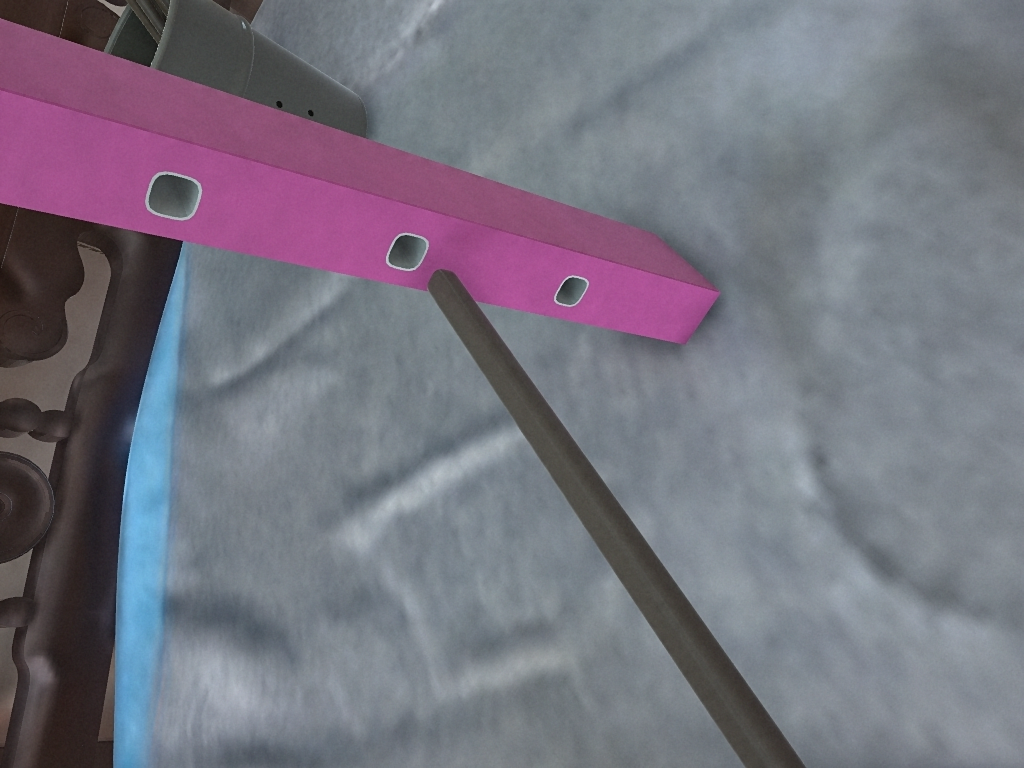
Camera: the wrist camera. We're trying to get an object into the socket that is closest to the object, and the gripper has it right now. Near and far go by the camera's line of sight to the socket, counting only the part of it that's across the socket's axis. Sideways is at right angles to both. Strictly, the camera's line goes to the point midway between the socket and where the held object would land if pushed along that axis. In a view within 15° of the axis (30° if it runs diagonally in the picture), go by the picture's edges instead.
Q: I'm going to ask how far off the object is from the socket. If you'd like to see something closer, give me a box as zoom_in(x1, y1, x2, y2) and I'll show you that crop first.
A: zoom_in(310, 160, 490, 340)
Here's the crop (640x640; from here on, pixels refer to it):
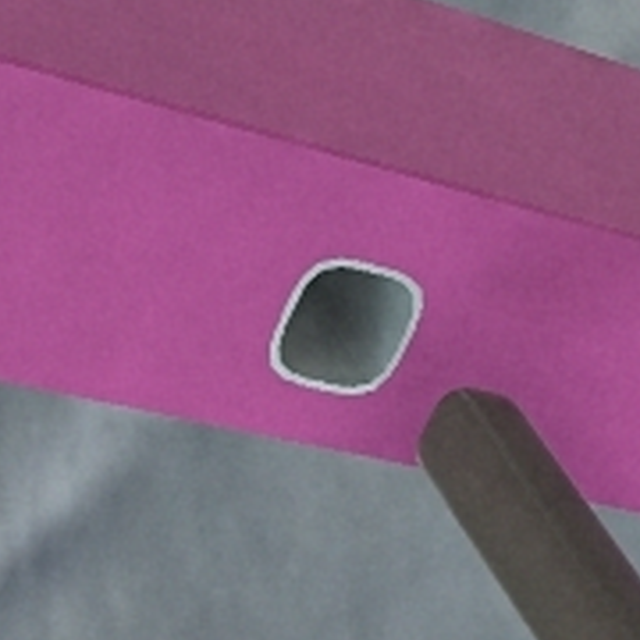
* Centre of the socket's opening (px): (346, 327)
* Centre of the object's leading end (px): (463, 426)
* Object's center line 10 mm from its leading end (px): (532, 527)
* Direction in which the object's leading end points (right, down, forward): [-0.44, -0.63, 0.64]
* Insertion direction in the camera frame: [-0.44, -0.62, 0.65]
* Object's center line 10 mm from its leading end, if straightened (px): (532, 524)
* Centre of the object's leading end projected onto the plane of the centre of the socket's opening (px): (411, 352)
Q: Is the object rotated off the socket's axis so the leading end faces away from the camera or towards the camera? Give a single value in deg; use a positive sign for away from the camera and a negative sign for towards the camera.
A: -1
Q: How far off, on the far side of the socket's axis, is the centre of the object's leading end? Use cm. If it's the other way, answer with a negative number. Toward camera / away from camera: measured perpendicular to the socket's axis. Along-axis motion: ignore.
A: 0.41
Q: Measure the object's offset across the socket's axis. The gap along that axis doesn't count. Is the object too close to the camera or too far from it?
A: Too far
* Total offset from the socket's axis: 0.47 cm
